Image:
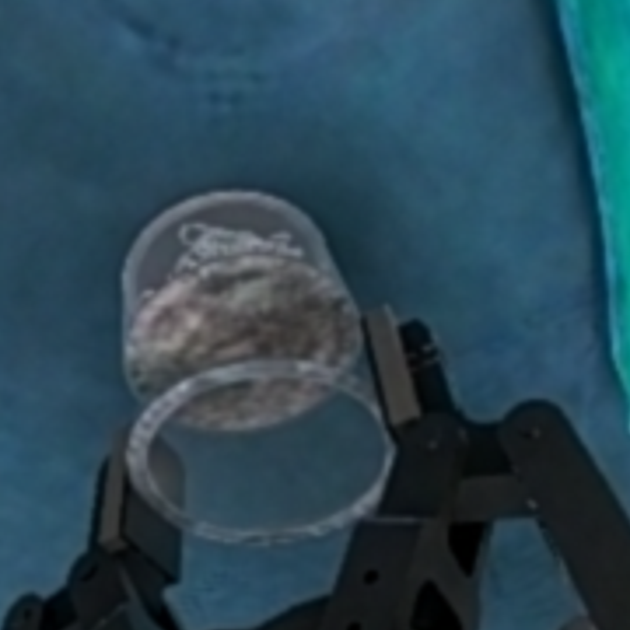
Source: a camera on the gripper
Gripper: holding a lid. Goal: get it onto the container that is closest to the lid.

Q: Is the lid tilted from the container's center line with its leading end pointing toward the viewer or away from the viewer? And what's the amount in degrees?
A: 2° away
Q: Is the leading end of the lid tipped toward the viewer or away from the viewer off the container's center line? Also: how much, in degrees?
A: 2° away
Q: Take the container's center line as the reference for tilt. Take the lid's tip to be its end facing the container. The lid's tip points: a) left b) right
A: b
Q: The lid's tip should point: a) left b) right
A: a
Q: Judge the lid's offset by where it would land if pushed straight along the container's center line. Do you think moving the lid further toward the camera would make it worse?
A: No
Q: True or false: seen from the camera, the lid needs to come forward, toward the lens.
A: True
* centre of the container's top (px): x=243, y=351
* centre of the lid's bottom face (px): x=266, y=444
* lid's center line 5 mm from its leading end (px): x=267, y=461
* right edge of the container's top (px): x=361, y=325
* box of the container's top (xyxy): [123, 253, 361, 432]
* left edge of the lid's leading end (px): x=134, y=462
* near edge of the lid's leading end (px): x=243, y=344
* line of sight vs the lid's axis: 49°
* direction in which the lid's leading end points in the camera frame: [0.00, -0.76, 0.65]
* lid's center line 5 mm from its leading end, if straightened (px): x=270, y=461
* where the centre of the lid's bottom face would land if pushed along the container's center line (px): x=247, y=359
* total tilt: 6°
